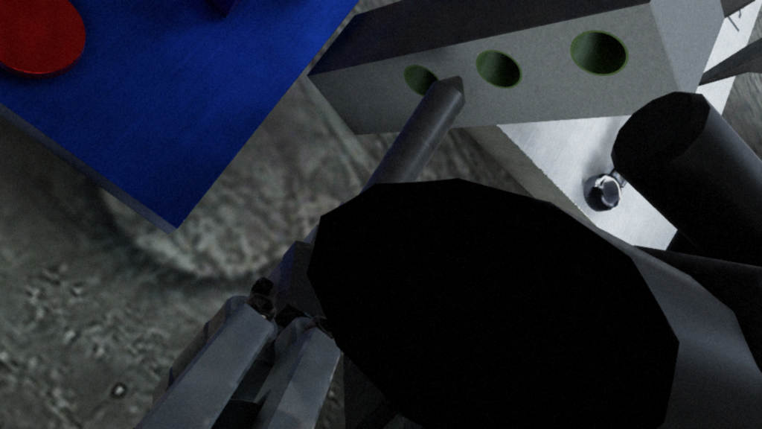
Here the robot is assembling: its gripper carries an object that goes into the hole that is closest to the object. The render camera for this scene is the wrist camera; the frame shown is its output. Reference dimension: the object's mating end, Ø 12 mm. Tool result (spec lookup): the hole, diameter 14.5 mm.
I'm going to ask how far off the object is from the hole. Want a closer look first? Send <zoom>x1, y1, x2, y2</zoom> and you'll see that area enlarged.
<zoom>330, 0, 620, 290</zoom>
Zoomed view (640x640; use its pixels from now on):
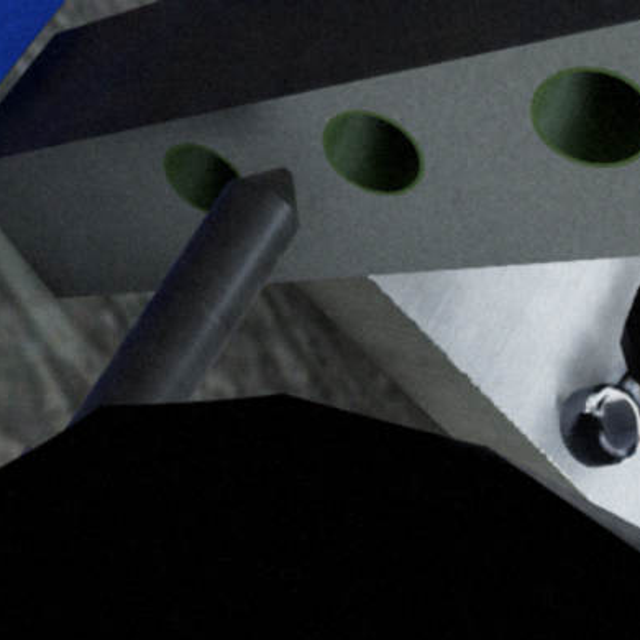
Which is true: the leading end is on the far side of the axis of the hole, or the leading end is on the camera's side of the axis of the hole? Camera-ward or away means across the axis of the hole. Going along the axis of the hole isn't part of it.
camera's side
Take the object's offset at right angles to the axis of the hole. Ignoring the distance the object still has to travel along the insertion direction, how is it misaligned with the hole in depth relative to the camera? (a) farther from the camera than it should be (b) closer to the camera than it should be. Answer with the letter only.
b
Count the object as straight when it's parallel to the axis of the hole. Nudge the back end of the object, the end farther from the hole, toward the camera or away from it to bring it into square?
Toward the camera
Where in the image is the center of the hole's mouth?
[372, 154]
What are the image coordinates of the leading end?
[286, 171]
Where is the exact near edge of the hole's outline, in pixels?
[392, 124]
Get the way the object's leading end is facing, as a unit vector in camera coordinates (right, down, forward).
[0.54, -0.83, 0.17]
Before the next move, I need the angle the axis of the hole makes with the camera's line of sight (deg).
49 deg
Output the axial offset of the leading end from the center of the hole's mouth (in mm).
13.0 mm
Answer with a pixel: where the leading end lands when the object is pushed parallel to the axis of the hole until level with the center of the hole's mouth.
[325, 110]
